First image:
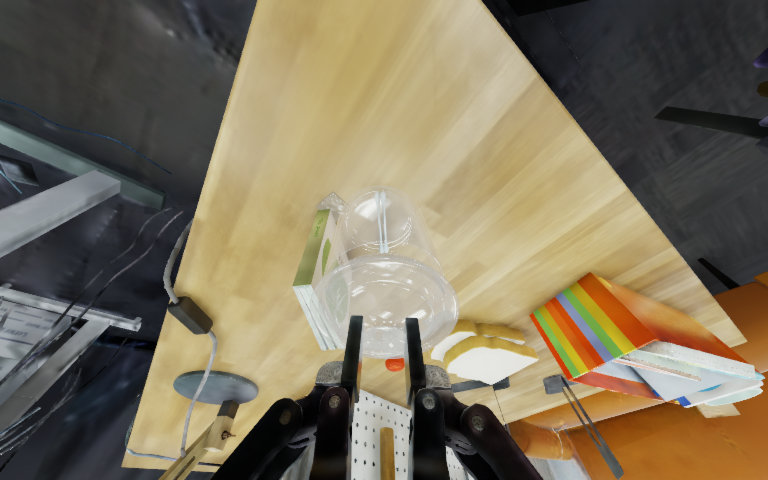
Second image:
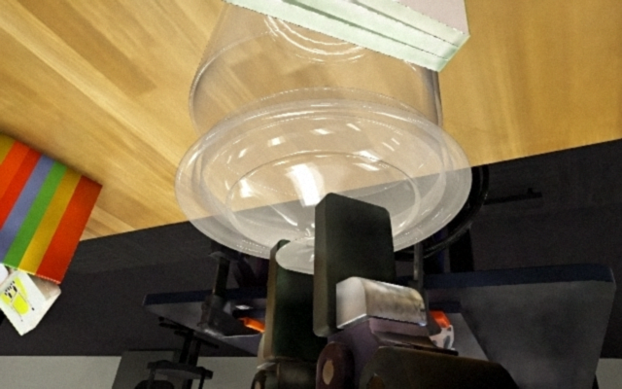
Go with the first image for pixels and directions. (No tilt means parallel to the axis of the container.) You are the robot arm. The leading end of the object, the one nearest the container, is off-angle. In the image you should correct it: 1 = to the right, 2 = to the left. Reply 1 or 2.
2
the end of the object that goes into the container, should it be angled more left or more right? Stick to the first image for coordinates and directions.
left
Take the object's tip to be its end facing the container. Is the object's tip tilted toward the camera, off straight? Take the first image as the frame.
No.
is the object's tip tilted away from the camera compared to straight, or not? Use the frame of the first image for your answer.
yes
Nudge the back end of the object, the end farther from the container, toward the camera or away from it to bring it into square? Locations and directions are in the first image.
Away from it
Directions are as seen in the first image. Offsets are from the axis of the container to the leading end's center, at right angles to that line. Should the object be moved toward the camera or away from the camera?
away from the camera
